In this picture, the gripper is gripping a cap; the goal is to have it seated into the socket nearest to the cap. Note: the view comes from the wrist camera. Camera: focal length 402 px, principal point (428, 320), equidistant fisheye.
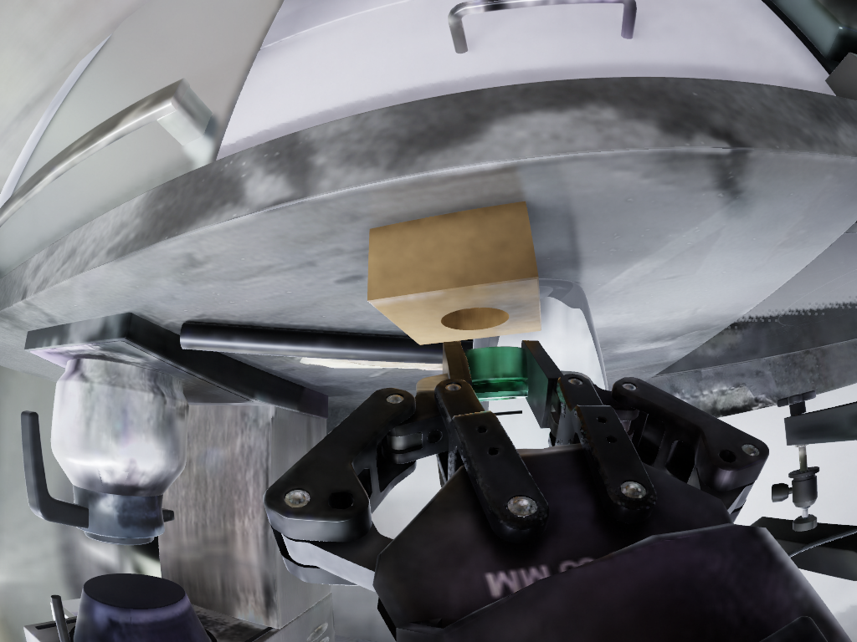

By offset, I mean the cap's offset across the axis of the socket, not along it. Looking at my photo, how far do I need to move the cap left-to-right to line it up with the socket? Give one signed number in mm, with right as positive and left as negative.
-6.1 mm
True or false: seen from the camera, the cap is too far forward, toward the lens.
True
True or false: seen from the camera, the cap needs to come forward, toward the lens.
False
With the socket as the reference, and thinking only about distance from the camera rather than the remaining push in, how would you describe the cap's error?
Closer to the camera than the target
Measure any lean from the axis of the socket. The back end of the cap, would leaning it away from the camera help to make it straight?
No
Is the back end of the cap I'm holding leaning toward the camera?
No.
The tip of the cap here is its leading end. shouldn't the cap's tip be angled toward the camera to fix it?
no
